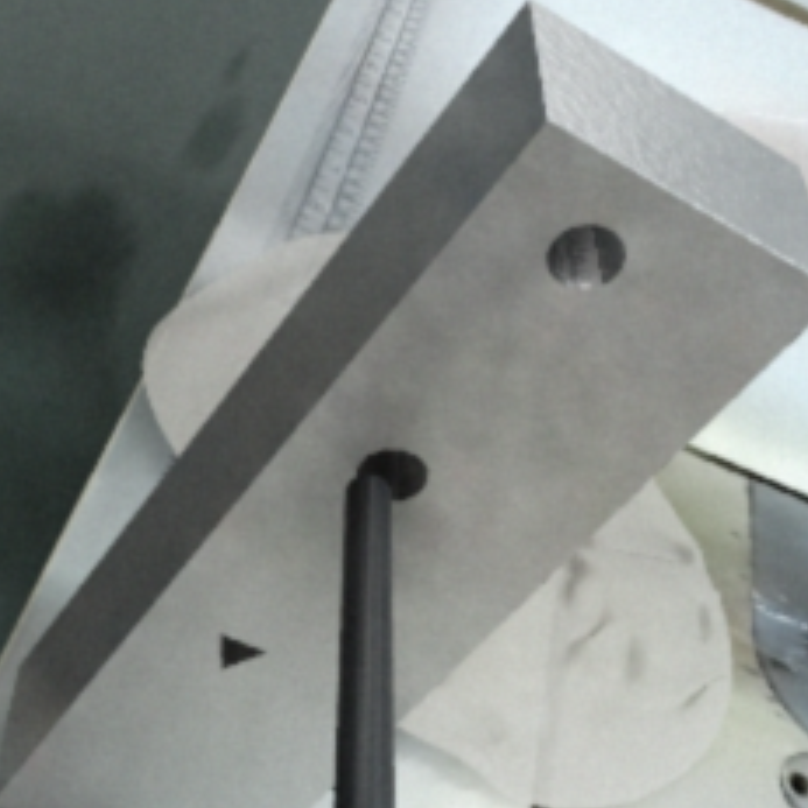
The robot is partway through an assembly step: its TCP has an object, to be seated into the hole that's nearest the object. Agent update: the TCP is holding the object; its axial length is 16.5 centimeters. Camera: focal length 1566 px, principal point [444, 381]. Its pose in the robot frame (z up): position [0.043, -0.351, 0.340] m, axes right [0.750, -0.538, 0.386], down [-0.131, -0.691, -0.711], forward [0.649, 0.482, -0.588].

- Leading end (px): [367, 494]
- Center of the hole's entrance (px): [392, 475]
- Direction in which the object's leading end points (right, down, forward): [-0.04, -0.49, 0.87]
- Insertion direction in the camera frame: [-0.03, -0.65, 0.76]
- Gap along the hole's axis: 3 mm
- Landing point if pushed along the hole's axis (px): [368, 478]
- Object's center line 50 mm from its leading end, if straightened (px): [364, 776]
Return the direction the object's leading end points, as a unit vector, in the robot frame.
[0.60, 0.78, -0.18]
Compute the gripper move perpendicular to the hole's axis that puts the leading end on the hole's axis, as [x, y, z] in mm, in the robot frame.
[2.7, -1.8, 1.8]
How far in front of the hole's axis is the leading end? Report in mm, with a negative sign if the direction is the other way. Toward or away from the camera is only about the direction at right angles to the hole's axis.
-1
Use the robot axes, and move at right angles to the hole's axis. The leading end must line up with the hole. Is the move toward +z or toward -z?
+z
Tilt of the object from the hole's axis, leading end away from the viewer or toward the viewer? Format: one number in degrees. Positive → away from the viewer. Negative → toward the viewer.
11
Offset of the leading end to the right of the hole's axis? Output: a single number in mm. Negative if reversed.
-4
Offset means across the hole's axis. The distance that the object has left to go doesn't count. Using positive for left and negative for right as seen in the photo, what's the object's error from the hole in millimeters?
+4 mm
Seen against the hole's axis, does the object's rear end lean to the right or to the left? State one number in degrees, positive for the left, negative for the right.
0
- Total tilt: 11 degrees
